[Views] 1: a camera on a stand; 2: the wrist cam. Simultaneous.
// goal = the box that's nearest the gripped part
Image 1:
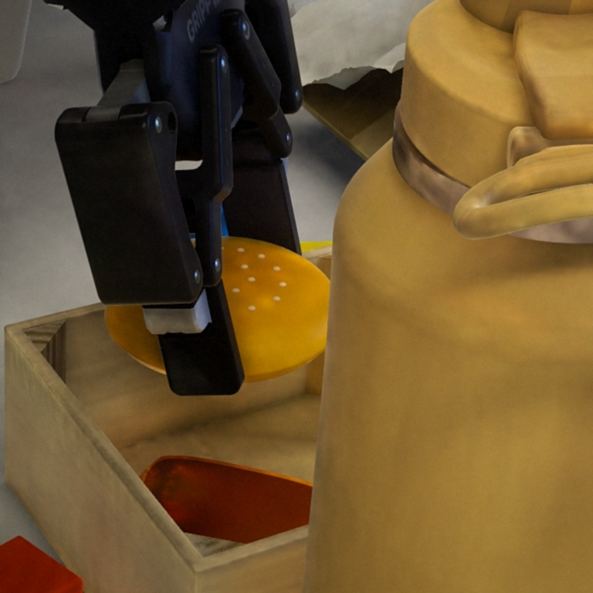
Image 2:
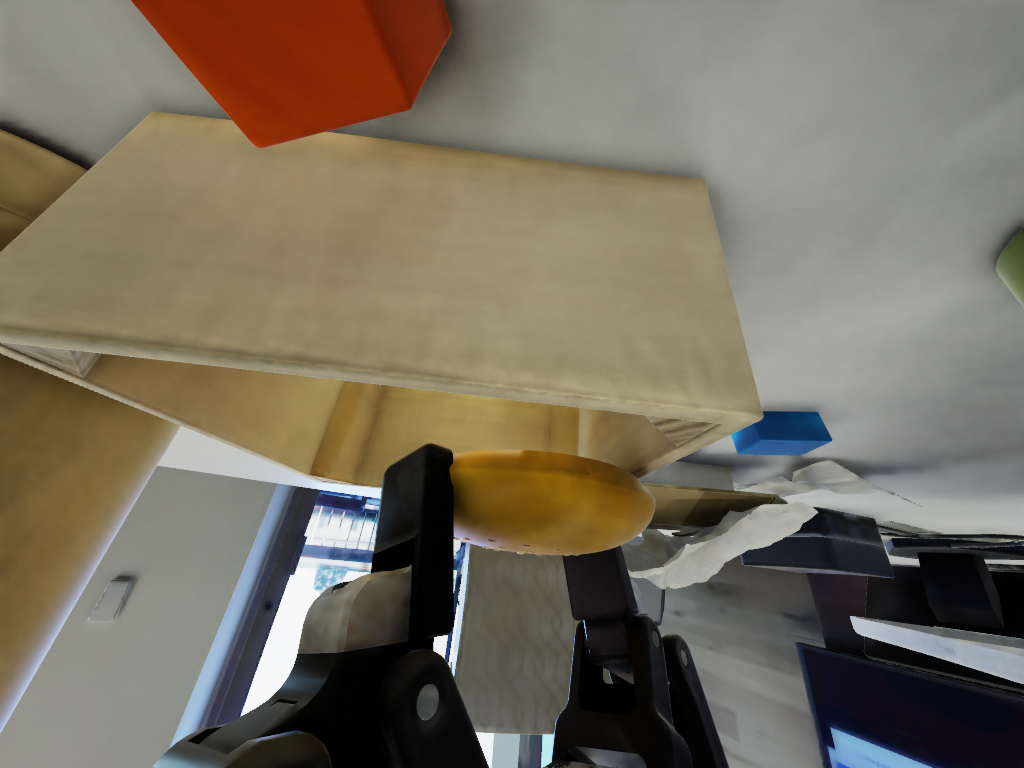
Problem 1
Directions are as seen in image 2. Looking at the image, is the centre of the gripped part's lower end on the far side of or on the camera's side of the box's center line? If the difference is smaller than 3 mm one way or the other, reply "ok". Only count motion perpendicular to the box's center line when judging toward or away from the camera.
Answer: camera's side
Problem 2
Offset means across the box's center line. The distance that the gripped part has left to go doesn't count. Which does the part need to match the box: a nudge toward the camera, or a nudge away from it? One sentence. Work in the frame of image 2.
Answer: It needs a nudge away from the camera.
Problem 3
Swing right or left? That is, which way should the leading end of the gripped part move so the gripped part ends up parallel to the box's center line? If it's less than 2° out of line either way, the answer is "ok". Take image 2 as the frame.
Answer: ok
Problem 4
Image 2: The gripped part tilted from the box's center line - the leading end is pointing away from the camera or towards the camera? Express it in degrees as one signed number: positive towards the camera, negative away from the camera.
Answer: 0
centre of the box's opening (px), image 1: [287, 383]
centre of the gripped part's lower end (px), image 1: [222, 326]
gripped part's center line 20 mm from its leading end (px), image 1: [224, 272]
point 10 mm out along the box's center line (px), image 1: [290, 356]
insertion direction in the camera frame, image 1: [-0.06, 0.84, 0.53]
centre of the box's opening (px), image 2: [426, 466]
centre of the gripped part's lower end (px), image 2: [529, 480]
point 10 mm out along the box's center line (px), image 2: [420, 497]
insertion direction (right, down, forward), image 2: [0.09, -0.89, 0.45]
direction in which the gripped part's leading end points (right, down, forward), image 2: [0.08, -0.89, 0.46]
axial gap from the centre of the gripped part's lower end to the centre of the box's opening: 0.0019 m
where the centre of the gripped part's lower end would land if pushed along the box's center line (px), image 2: [529, 474]
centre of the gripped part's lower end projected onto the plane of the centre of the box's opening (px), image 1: [222, 331]
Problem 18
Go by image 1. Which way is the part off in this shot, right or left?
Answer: It's off to the left.
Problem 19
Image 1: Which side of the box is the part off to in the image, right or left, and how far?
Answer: Left, 21.3 mm
